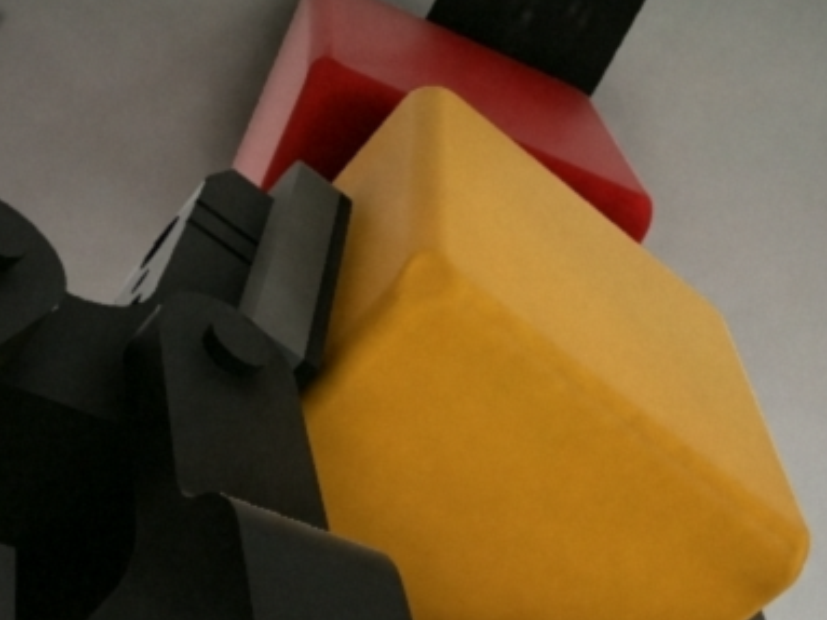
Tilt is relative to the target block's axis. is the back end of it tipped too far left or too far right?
left
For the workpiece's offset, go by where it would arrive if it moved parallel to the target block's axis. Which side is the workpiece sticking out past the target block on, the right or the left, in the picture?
right
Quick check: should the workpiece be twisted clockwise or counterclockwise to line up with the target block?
counterclockwise
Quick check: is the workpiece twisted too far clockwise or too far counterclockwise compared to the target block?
clockwise
